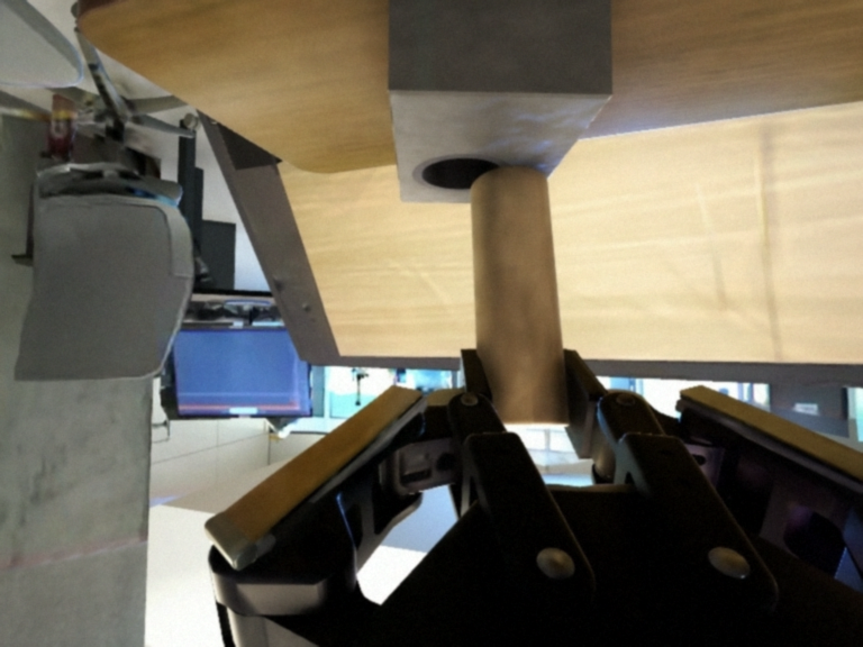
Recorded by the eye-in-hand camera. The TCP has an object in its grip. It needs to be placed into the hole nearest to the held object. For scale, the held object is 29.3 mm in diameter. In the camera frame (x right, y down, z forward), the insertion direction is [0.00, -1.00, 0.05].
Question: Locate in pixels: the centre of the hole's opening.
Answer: (462, 175)
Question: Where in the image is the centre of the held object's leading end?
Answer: (508, 187)
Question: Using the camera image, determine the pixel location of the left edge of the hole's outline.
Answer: (421, 176)
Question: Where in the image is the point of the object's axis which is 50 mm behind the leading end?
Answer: (516, 311)
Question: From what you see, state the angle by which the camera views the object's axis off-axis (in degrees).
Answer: 58.0°
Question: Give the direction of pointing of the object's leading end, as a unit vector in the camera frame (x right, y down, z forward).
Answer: [-0.01, -0.96, 0.28]
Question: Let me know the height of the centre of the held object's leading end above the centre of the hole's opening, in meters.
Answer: 0.003 m
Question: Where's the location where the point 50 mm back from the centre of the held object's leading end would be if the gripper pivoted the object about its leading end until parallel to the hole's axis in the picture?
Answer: (509, 317)
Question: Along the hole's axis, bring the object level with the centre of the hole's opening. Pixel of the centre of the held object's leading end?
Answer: (508, 179)
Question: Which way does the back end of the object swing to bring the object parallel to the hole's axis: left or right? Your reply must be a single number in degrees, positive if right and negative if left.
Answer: -2.3
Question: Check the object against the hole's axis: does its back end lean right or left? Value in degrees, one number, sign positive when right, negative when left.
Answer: 2.3
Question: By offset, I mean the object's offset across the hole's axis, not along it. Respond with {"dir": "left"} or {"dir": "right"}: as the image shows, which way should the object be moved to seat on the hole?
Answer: {"dir": "left"}
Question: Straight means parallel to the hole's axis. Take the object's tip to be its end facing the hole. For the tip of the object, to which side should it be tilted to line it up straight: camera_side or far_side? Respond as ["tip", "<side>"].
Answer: ["tip", "camera_side"]
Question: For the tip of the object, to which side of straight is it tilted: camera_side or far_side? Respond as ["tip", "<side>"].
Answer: ["tip", "far_side"]
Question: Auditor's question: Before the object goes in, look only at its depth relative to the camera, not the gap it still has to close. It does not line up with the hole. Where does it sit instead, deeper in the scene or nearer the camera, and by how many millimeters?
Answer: Deeper in the scene, 6 mm
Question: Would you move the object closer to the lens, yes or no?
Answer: Yes
